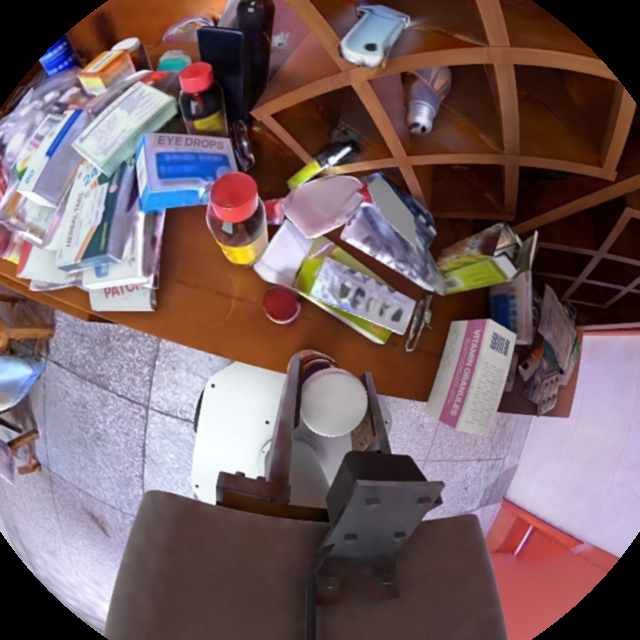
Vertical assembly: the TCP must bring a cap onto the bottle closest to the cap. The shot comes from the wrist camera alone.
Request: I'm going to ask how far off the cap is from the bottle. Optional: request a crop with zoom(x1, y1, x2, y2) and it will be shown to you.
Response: zoom(280, 340, 410, 470)
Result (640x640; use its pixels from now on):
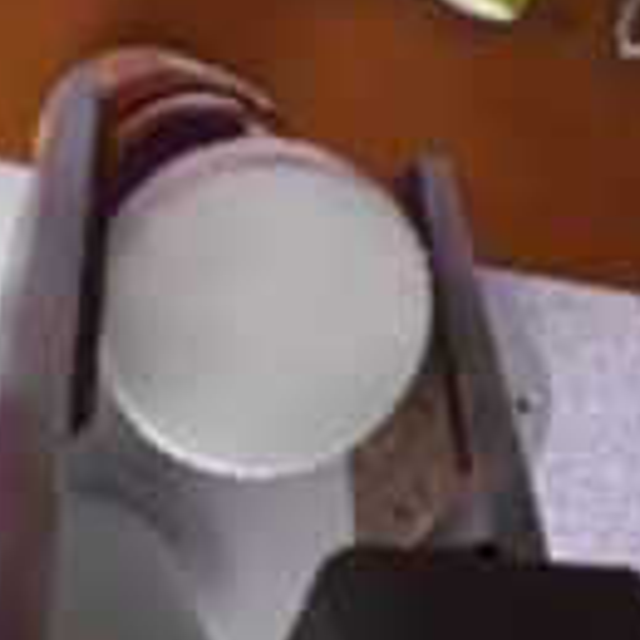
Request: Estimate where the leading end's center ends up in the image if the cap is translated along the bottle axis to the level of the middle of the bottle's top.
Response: (199, 240)
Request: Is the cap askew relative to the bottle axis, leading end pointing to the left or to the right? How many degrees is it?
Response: 1° right
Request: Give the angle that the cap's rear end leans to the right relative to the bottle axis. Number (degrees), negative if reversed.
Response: -1
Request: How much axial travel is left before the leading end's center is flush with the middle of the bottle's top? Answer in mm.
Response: 30.5 mm
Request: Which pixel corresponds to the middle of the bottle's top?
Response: (205, 214)
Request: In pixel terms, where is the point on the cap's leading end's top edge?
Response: (253, 137)
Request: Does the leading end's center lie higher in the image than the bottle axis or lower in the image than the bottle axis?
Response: Lower
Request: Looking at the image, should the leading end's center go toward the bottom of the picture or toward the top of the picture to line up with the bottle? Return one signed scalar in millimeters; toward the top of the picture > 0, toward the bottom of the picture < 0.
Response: 3.6
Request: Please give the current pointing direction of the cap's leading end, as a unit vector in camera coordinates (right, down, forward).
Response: [-0.17, 0.01, 0.99]
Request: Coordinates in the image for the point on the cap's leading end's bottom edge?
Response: (248, 443)
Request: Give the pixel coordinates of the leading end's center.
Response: (251, 295)
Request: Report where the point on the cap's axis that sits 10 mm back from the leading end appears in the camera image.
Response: (270, 322)
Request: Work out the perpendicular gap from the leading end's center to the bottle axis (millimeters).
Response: 3.7
